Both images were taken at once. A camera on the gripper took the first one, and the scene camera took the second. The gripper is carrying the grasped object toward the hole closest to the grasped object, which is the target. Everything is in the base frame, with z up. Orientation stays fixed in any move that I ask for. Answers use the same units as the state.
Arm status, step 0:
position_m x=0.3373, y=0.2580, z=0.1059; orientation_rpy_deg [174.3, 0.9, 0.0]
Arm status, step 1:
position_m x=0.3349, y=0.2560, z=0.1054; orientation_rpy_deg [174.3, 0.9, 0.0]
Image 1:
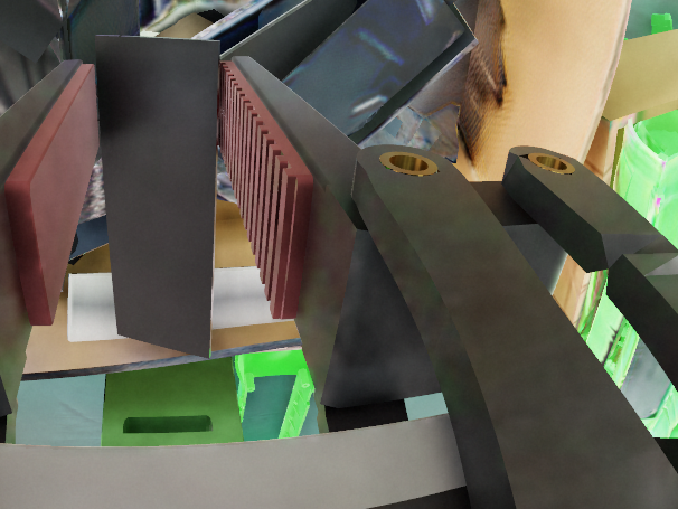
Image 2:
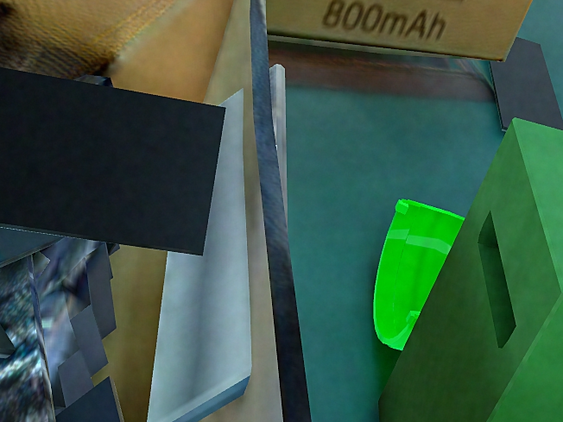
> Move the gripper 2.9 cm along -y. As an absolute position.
x=0.3349, y=0.2270, z=0.1054
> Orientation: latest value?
[174.3, 0.9, 0.0]
